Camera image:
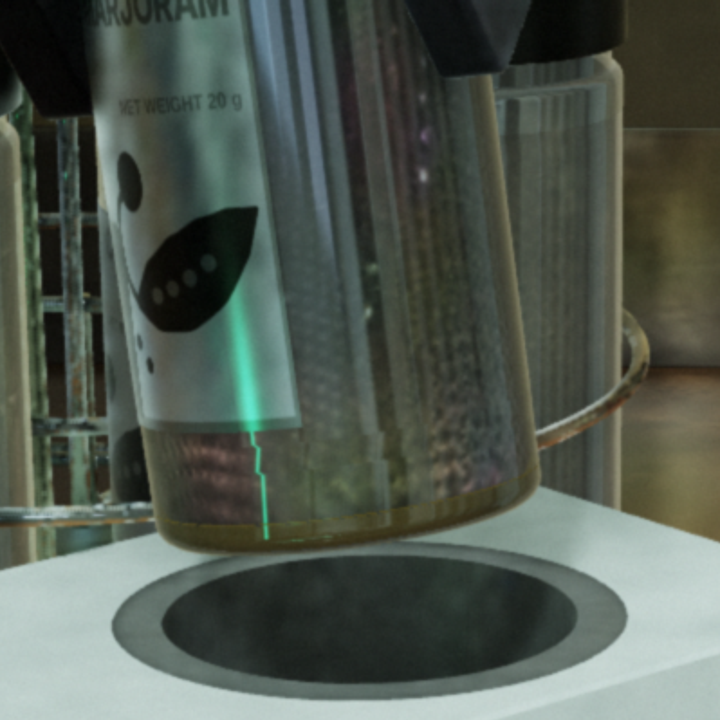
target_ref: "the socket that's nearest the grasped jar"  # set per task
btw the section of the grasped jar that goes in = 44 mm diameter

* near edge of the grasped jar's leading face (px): (348, 552)
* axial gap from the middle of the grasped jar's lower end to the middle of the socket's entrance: 11.4 mm
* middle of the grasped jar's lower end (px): (351, 518)
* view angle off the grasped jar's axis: 80°
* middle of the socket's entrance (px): (370, 616)
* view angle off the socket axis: 72°
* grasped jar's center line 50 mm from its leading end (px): (290, 75)
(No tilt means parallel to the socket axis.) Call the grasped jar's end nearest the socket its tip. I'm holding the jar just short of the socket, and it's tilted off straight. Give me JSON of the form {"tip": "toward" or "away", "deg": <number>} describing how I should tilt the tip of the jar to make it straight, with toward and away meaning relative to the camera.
{"tip": "away", "deg": 7}
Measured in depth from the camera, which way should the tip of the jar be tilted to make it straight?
Away from the camera
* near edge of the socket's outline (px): (371, 684)
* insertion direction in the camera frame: [0.00, 0.95, 0.33]
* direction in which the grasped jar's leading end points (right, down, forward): [0.12, 0.97, 0.21]
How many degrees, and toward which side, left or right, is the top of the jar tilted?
6 degrees, left
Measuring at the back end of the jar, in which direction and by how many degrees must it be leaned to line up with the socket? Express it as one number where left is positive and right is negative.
-6°
